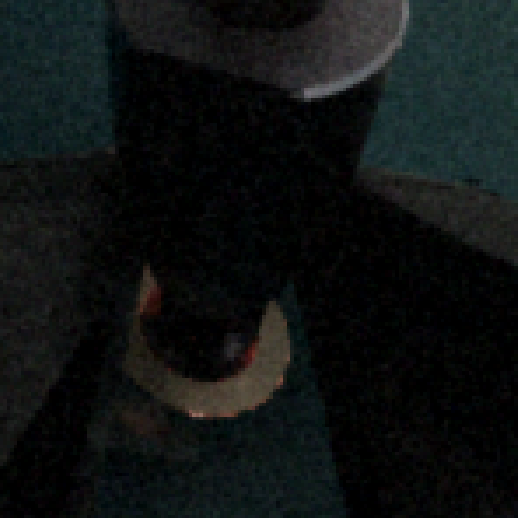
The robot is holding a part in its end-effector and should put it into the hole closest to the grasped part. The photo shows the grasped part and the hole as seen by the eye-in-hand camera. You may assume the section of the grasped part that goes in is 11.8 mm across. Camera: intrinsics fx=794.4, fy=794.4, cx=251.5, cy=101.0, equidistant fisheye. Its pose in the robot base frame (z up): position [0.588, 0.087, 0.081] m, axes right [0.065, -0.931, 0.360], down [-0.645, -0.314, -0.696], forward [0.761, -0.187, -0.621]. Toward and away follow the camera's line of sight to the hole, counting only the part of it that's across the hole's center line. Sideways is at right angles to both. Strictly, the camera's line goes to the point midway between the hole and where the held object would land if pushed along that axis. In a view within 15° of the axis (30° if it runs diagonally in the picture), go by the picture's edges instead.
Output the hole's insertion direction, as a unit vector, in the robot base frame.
[0.00, 0.00, -1.00]

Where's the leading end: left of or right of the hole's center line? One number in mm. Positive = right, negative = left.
1.1

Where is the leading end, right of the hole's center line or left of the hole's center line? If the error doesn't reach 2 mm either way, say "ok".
ok

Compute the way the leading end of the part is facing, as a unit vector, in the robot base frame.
[0.18, -0.25, -0.95]

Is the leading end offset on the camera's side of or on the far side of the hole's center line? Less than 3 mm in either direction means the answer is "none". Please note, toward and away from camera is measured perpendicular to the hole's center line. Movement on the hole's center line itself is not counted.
none

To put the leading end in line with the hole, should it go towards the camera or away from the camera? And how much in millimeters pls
away, 1.9 mm

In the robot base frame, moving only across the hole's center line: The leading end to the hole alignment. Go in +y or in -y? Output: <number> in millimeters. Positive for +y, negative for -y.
0.3

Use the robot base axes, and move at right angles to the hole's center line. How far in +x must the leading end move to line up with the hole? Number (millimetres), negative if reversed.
2.1

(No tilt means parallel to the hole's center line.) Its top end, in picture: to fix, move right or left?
right

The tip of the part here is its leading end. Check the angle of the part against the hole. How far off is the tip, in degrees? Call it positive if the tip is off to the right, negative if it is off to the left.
+10°

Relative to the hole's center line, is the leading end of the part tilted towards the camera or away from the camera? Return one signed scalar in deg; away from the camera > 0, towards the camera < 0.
15

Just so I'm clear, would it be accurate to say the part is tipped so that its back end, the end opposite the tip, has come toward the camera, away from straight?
Yes

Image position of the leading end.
x=212, y=324

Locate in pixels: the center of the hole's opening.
x=200, y=326

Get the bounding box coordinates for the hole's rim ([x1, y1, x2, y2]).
[141, 276, 256, 380]

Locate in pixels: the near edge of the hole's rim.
x=171, y=369

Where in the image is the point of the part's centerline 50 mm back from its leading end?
x=252, y=34

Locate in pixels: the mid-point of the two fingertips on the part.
x=223, y=186

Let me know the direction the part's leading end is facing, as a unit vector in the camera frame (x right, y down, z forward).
[-0.10, 0.63, 0.77]

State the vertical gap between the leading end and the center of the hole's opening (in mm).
4.5 mm

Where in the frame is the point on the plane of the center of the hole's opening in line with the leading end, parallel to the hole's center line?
x=200, y=341

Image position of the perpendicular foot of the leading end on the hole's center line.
x=211, y=309
